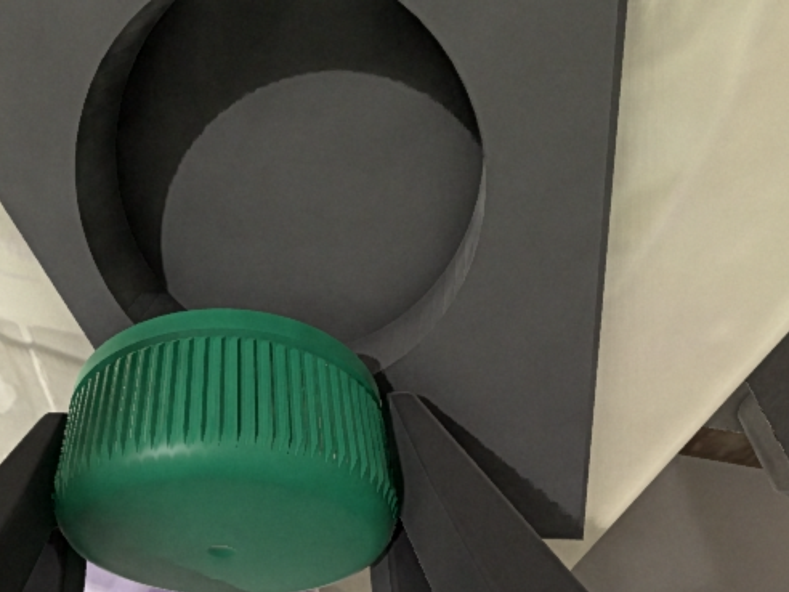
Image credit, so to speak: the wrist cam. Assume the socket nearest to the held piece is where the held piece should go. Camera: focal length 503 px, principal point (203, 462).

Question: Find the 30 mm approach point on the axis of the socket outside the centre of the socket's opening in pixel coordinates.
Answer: (157, 405)

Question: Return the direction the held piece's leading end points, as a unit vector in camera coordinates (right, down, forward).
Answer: [0.06, -0.84, 0.54]

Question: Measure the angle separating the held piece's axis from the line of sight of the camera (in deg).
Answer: 54°

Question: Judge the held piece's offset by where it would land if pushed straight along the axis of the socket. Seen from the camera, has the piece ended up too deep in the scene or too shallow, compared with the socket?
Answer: Too deep

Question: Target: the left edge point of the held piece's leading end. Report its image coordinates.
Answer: (72, 392)

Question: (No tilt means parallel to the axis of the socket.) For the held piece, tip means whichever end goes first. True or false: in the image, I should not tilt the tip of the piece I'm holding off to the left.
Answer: True

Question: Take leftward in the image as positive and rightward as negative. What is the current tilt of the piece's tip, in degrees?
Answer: 18°

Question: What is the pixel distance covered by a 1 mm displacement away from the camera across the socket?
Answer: 8.3

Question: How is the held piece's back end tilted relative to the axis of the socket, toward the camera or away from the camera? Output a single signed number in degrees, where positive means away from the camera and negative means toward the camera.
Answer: 3

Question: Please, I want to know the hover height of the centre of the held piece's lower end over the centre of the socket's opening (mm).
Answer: 7.5 mm

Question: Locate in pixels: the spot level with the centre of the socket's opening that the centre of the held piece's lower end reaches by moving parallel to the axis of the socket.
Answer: (238, 394)

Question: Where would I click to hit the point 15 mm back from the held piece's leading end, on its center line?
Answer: (219, 521)

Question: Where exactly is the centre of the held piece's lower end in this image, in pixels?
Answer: (223, 427)

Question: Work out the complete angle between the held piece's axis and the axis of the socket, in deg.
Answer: 18°
